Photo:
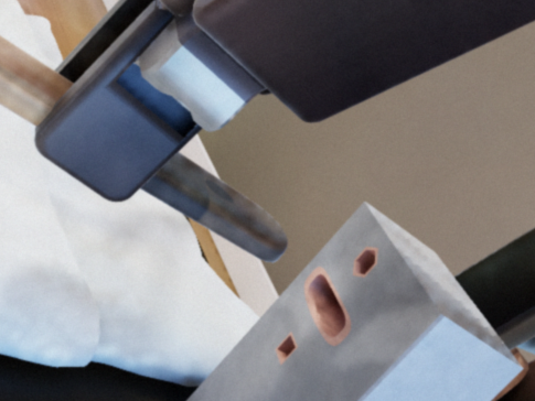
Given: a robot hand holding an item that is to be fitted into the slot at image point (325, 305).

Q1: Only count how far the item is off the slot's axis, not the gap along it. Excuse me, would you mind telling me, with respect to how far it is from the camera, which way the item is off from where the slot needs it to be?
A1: Too far from the camera
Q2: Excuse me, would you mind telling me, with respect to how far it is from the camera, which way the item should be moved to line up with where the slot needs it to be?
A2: Nearer the camera
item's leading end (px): (277, 243)
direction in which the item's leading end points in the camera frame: [0.70, 0.45, 0.55]
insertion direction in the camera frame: [0.70, 0.46, 0.55]
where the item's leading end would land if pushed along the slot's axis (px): (334, 280)
